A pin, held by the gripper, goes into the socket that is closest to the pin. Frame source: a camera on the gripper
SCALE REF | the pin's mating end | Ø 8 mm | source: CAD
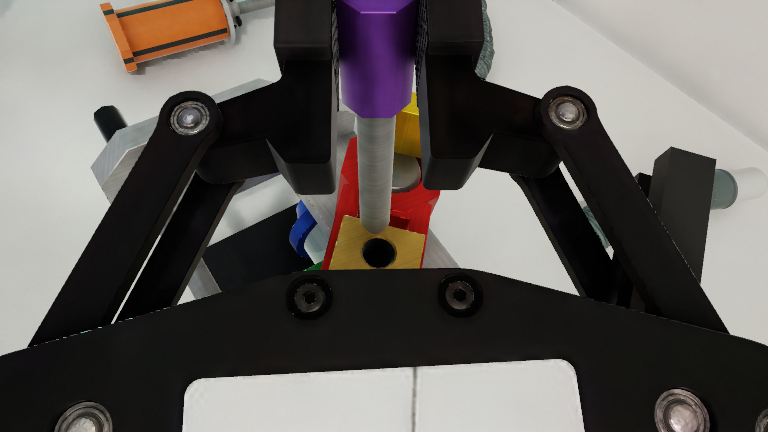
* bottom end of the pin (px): [374, 226]
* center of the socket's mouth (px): [378, 252]
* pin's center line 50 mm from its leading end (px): [376, 101]
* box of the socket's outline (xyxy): [362, 238, 394, 267]
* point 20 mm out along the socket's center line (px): [389, 216]
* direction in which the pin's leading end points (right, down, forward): [-0.02, 0.51, 0.86]
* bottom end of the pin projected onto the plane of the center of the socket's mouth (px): [373, 232]
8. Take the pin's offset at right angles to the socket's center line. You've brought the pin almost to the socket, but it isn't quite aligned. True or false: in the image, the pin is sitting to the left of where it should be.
True
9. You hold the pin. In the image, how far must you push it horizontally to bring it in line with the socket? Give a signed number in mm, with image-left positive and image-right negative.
-3.0 mm
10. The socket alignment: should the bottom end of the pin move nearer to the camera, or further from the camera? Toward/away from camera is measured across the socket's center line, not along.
nearer
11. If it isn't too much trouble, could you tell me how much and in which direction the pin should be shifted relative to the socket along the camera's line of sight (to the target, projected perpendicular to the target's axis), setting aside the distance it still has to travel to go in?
5.4 mm toward the camera
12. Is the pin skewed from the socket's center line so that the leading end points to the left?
no
